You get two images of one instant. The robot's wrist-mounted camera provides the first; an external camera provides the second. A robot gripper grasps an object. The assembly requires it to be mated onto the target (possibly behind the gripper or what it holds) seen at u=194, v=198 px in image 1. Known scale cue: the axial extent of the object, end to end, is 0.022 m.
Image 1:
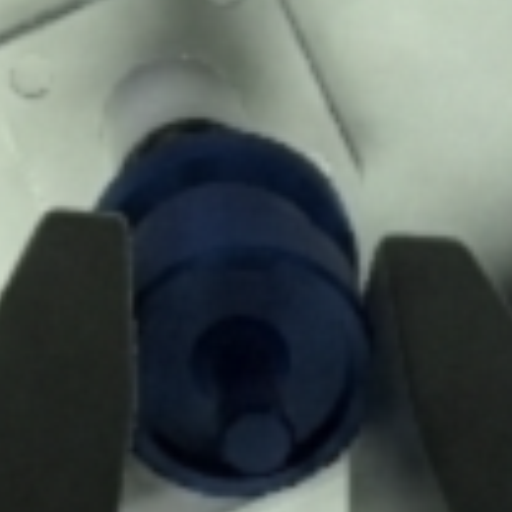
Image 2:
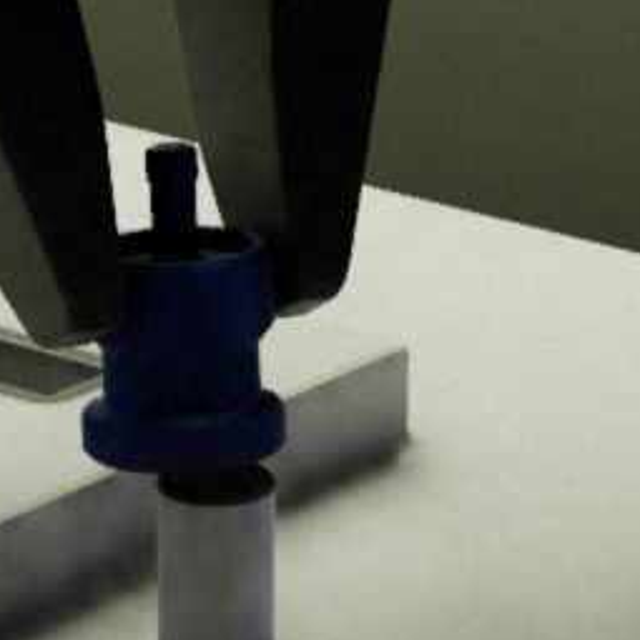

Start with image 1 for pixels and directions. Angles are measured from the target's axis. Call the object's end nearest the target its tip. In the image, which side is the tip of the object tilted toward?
Right

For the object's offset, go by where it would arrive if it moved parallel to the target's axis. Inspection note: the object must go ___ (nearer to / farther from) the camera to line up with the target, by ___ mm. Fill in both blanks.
Nearer to, 3 mm

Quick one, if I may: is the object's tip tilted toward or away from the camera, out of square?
Toward

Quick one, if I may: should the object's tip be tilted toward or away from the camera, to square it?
Away
